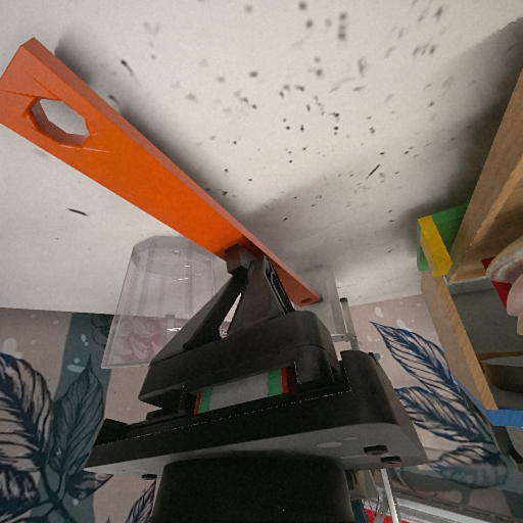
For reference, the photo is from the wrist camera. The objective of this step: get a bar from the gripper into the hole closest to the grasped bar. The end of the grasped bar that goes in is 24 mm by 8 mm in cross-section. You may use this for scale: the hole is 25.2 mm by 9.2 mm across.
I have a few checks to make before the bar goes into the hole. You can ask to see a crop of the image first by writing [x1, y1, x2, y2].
[240, 260, 350, 370]
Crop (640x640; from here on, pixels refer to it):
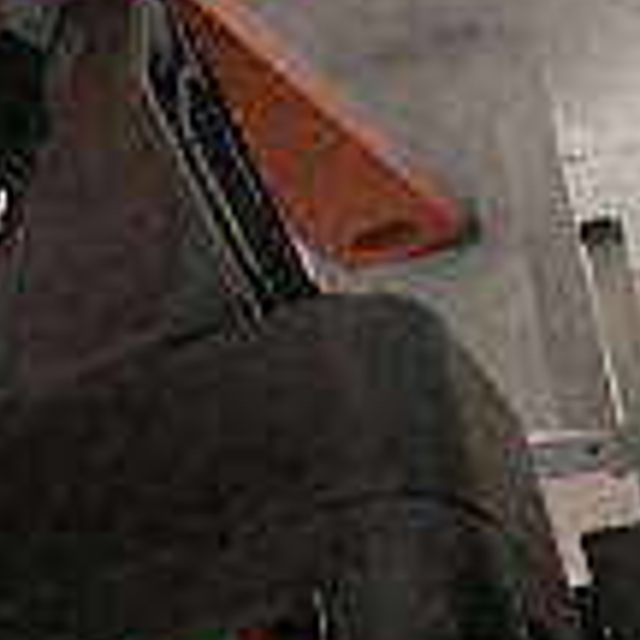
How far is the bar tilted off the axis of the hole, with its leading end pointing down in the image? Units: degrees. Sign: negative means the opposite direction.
9
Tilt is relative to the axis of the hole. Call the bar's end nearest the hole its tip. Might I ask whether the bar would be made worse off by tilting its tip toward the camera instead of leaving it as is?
No
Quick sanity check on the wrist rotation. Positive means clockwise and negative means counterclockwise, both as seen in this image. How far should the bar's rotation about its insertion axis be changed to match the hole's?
12°
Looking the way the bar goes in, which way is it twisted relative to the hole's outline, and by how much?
Counterclockwise, 12°
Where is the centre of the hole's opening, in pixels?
[420, 232]
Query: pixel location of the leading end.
[400, 234]
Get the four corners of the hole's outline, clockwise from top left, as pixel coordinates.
[362, 222], [474, 196], [483, 243], [369, 267]
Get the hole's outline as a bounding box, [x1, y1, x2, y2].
[362, 196, 483, 267]
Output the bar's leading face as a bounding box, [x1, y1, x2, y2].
[339, 192, 464, 275]
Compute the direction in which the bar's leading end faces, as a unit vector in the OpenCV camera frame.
[0.50, 0.39, 0.77]
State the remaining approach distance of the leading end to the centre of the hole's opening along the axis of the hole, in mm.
Unclear from this far: probably 3 to 31 mm. A closer look would help.
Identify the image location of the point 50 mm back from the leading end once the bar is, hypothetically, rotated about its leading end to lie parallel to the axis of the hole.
[260, 200]
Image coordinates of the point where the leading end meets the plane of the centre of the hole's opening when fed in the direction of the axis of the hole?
[423, 240]
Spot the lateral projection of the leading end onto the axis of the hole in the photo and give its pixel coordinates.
[397, 226]
